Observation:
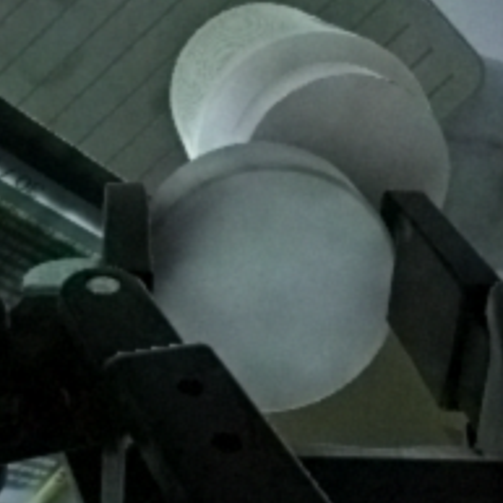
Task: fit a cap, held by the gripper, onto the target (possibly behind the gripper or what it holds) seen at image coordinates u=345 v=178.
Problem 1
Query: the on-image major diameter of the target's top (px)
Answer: 216 px
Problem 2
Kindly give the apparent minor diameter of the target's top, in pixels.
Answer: 197 px
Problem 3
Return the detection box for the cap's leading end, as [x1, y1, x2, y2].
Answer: [130, 141, 374, 371]
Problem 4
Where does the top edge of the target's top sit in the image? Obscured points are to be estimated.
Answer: [350, 72]
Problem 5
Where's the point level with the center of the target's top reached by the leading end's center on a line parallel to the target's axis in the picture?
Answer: [249, 251]
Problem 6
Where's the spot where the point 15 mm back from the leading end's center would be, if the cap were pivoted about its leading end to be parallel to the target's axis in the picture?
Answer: [268, 291]
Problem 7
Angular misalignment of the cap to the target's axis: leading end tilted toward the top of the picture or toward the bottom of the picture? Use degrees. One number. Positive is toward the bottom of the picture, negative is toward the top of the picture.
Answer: -1
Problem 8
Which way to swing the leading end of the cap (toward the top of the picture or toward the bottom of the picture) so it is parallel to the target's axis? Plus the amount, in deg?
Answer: down, 1°
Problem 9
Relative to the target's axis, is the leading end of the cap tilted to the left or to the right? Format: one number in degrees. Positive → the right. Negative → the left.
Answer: 1
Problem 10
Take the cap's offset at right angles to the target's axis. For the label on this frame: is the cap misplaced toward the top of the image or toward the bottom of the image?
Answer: Bottom
